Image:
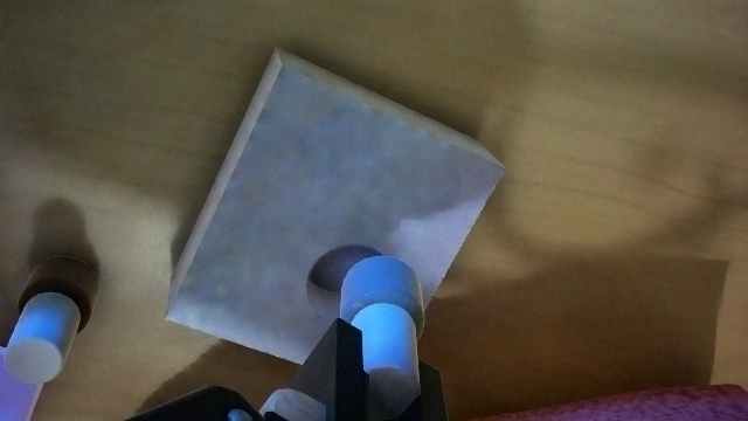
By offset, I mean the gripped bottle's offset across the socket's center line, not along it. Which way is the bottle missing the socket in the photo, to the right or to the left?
It's missing it to the right.
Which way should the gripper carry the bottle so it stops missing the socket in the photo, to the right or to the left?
It should carry it to the left.
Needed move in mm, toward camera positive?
-9.3 mm
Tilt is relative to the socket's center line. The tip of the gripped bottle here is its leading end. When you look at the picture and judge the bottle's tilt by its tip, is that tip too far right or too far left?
The tip is too far right.
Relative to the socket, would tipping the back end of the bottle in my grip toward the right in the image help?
Yes
